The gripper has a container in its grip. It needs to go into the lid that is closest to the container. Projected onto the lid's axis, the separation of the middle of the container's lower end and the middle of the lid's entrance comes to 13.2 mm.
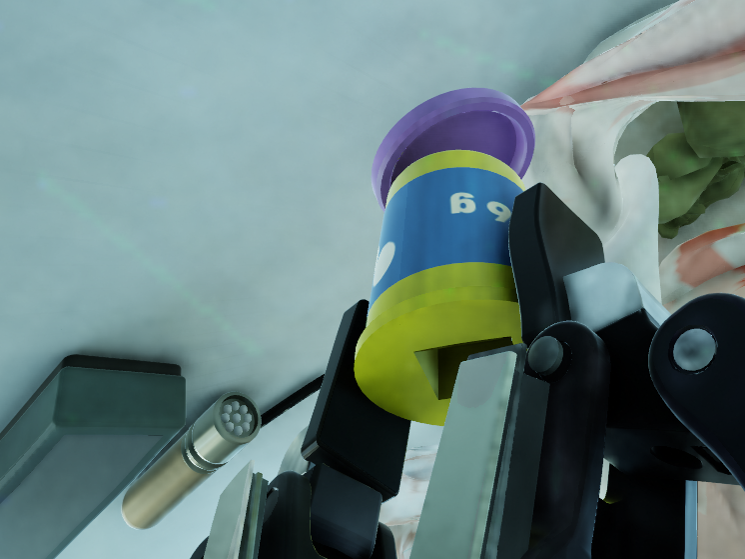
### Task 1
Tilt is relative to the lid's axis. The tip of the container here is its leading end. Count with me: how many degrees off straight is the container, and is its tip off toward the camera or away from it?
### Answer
11 degrees, away from the camera.
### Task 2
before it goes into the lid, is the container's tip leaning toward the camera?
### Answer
no
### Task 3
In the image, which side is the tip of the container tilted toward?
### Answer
Right
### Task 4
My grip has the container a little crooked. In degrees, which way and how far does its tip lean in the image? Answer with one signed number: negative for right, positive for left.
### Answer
-18°
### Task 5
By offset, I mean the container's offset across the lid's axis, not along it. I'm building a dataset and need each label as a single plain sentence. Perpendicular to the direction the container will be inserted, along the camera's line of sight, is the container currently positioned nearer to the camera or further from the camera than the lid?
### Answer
It is positioned nearer to the camera.
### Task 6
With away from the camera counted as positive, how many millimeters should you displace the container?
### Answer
5.4 mm
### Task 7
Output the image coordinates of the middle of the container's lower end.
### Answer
(456, 202)
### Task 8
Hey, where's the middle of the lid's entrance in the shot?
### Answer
(460, 171)
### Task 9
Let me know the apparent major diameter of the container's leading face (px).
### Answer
140 px
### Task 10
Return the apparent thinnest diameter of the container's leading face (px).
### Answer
102 px
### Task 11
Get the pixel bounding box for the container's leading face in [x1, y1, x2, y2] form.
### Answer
[387, 147, 526, 249]
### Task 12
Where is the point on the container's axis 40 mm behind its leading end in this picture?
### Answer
(463, 338)
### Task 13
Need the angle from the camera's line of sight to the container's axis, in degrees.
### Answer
45°
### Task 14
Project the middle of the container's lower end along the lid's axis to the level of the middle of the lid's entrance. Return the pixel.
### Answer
(439, 170)
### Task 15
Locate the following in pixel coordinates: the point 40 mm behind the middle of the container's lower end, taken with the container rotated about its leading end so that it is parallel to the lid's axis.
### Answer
(527, 332)
